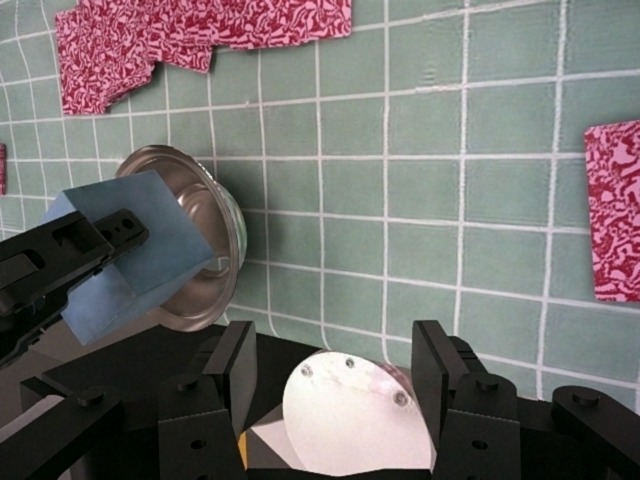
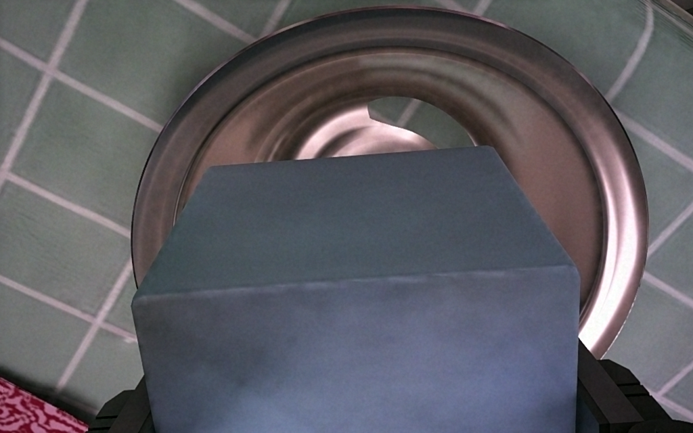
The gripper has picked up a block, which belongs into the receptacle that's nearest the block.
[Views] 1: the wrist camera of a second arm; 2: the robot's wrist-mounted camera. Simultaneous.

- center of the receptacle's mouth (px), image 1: (166, 241)
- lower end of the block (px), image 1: (159, 238)
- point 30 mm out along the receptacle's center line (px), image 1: (130, 249)
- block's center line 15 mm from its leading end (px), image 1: (143, 245)
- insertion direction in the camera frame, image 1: [0.53, -0.19, 0.83]
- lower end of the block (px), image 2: (360, 291)
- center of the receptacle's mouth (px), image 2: (391, 267)
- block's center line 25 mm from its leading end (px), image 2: (363, 342)
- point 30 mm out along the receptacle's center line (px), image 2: (401, 336)
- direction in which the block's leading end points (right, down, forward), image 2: [-0.01, -0.35, 0.94]
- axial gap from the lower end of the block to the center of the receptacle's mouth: 11.4 mm
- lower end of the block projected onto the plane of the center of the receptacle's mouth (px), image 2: (358, 267)
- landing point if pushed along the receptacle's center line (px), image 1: (172, 235)

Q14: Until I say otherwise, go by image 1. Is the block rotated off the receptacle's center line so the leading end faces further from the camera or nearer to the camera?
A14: further

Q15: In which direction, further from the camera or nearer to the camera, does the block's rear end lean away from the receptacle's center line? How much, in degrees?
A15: 3 degrees nearer

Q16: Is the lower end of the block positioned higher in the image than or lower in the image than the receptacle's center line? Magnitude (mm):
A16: 2.7 mm higher

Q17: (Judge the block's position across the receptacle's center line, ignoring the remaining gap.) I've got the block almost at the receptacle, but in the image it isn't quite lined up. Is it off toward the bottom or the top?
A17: top

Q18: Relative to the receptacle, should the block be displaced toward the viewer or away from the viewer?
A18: Away from the viewer

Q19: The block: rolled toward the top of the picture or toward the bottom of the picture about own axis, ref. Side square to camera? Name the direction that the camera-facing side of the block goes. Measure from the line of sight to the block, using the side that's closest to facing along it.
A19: up

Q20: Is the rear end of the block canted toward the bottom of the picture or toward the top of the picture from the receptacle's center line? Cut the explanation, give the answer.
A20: down

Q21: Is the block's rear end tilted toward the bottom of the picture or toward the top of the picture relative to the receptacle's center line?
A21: down
